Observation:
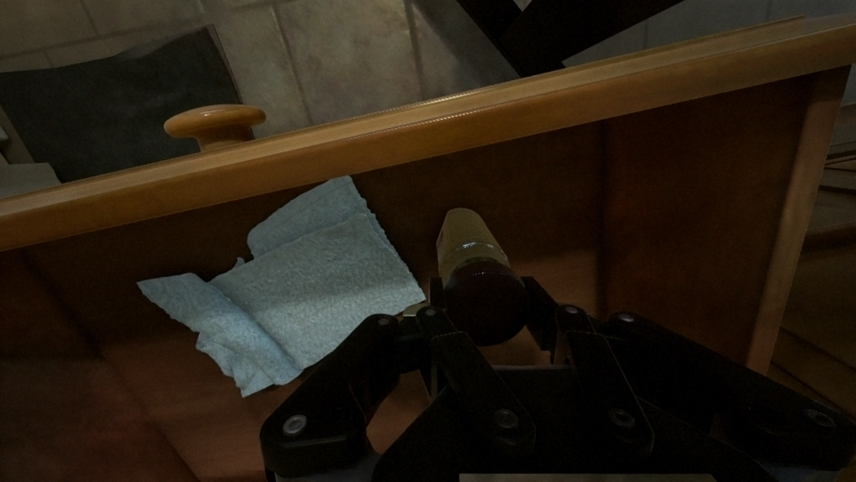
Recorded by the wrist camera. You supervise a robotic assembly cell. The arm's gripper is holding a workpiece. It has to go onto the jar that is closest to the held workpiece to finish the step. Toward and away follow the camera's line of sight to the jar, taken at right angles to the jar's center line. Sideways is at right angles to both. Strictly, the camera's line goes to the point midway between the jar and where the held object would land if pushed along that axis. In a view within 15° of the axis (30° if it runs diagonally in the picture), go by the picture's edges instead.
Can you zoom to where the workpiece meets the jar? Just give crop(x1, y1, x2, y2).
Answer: crop(390, 200, 530, 340)
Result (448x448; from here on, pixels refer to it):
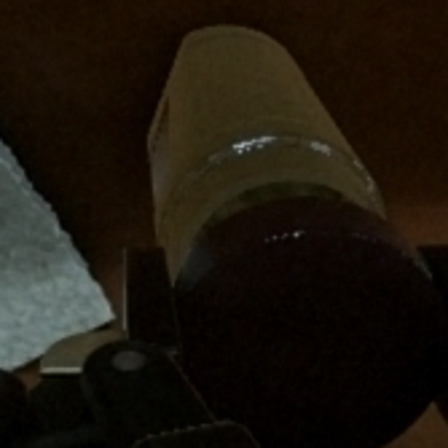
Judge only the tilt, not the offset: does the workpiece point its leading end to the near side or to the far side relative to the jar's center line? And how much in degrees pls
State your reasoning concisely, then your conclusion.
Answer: Leading end at (295, 315)
10 mm back along its center line: (307, 350)
If it were straight, that would be at (308, 349)
The difference has a component of 0.6 px to the far side
At about 5.42 px/mm, that's 0.6 / 5.42 = 0.1 mm
Its tail end leans asin(0.1 / 10) = 1° that way, so its leading end points to the near side
Answer: 1° to the near side
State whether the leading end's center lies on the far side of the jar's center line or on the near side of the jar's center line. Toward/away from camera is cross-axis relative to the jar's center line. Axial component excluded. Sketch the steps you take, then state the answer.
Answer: Leading end at (295, 315), jar at (285, 272)
Gap along the axis ≈ 6.7 mm
Pushed straight on, it lands at (288, 294)
Its miss has a component of 21.4 px to the far side
Scale that way ≈ 5.08 px/mm
Offset = 21.4 / 5.08 = 4.2 mm
Answer: far side
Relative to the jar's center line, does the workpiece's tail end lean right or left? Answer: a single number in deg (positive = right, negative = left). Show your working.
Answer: Leading end at (295, 315)
10 mm back along its center line: (307, 350)
If it were straight, that would be at (308, 349)
The difference has a component of 0.7 px left
At about 6.46 px/mm, that's 0.7 / 6.46 = 0.1 mm
Its tail end leans asin(0.1 / 10) = 1° that way, so its leading end points right
Answer: -1
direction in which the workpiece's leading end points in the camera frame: [-0.01, -0.37, 0.93]
